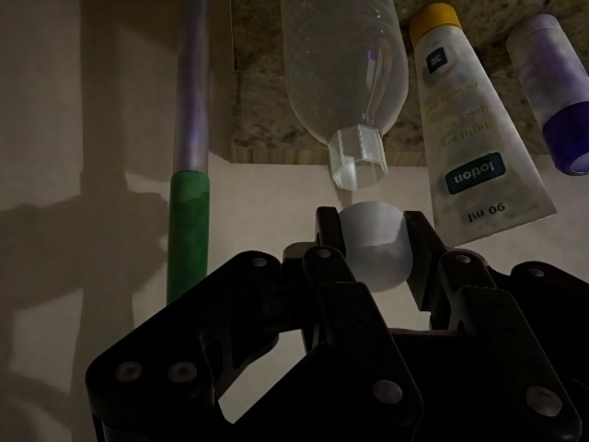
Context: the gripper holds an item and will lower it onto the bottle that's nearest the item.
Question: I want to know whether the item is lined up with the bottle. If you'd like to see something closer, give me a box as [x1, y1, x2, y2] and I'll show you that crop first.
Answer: [270, 100, 480, 310]
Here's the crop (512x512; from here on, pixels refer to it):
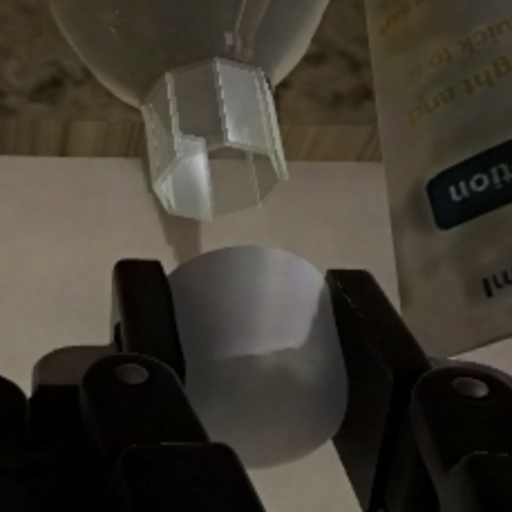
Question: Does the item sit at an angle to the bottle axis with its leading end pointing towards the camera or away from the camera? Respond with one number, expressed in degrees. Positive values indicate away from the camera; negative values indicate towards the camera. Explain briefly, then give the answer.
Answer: If it were straight, the item would be seen about 61° from end-on
It's seen about 46° from end-on
Its back end leans 61 - 46 = 15° towards the camera, so its leading end points away from the camera
Answer: 15
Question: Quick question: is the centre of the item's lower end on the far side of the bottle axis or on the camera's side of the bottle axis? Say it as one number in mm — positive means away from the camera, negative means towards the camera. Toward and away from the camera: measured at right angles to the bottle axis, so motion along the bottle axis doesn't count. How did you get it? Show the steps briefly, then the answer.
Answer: Leading end at (239, 311), bottle at (220, 183)
Gap along the axis ≈ 26.1 mm
Pushed straight on, it lands at (219, 177)
Its miss has a component of 6.1 px towards the camera
Scale that way ≈ 3.45 px/mm
Offset = 6.1 / 3.45 = 1.8 mm
Answer: -1.8
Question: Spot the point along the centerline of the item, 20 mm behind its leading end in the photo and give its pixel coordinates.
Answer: (254, 410)
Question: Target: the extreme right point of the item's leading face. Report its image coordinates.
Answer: (332, 298)
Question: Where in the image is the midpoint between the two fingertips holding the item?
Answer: (235, 315)
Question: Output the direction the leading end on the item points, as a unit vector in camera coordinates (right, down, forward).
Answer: [0.01, -0.70, 0.71]
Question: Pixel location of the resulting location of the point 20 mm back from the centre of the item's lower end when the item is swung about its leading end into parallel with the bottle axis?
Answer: (257, 428)
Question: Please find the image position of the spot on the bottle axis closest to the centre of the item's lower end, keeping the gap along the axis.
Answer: (239, 316)
